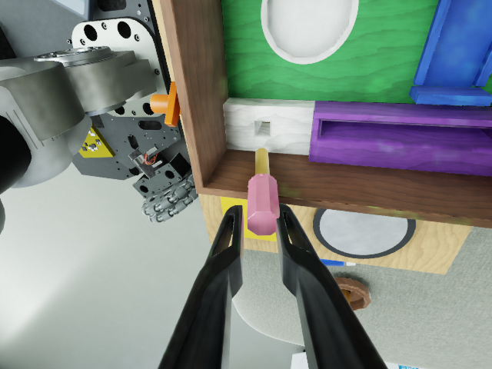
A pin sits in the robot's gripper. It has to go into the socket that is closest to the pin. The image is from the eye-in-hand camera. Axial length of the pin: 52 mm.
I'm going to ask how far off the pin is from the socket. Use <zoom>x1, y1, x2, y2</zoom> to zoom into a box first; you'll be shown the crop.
<zoom>200, 90, 300, 190</zoom>
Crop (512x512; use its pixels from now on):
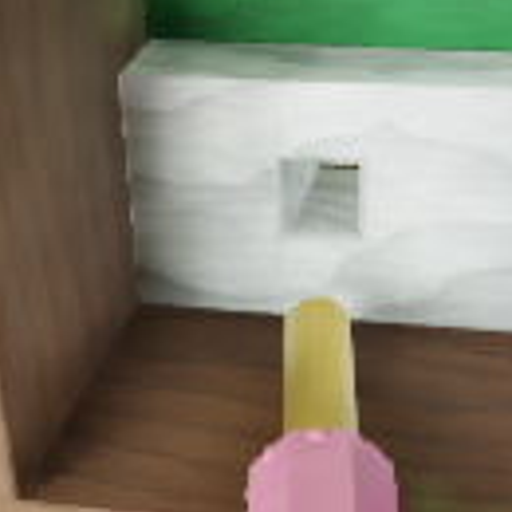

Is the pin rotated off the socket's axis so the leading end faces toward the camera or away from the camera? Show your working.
Leading end at (317, 311)
30 mm back along its center line: (321, 492)
If it were straight, that would be at (246, 492)
The difference has a component of 24.8 px toward the camera
At about 10.05 px/mm, that's 24.8 / 10.05 = 2.5 mm
Its back end leans asin(2.5 / 30) = 5° that way, so its leading end points away from the camera
Answer: Away

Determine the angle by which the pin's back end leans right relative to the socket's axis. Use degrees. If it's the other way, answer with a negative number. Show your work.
Leading end at (317, 311)
30 mm back along its center line: (321, 492)
If it were straight, that would be at (246, 492)
The difference has a component of 68.6 px right
At about 12.75 px/mm, that's 68.6 / 12.75 = 5.4 mm
Its back end leans asin(5.4 / 30) = 10° that way, so its leading end points left
Answer: 10

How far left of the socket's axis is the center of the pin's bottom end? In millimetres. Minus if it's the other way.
-3.6

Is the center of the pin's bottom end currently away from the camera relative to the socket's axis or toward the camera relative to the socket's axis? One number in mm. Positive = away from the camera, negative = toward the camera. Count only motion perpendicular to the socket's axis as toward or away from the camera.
6.5

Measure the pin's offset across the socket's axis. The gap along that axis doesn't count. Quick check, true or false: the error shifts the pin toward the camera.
False

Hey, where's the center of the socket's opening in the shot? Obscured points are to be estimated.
(322, 201)

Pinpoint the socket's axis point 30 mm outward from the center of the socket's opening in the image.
(254, 355)

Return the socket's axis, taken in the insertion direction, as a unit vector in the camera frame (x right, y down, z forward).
[0.23, -0.58, 0.78]

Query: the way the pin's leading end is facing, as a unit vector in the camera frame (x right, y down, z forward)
[0.04, -0.58, 0.82]

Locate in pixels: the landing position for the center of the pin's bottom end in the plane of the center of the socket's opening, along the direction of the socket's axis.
(333, 270)

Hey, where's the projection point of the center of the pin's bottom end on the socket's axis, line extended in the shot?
(305, 240)
